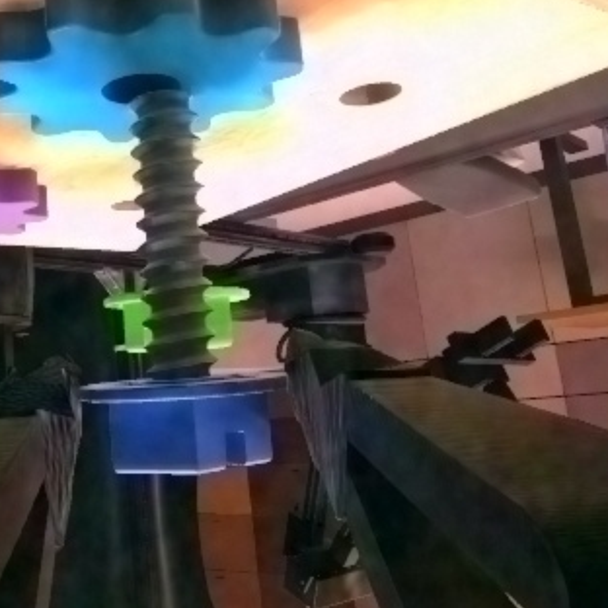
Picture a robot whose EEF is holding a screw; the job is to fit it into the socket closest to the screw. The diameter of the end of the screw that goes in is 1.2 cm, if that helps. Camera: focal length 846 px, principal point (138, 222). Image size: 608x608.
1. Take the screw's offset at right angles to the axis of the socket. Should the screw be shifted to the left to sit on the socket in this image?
Yes
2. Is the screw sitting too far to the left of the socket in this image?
No
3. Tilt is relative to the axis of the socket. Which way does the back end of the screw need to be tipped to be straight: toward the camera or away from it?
The back end needs to be tipped toward the camera.
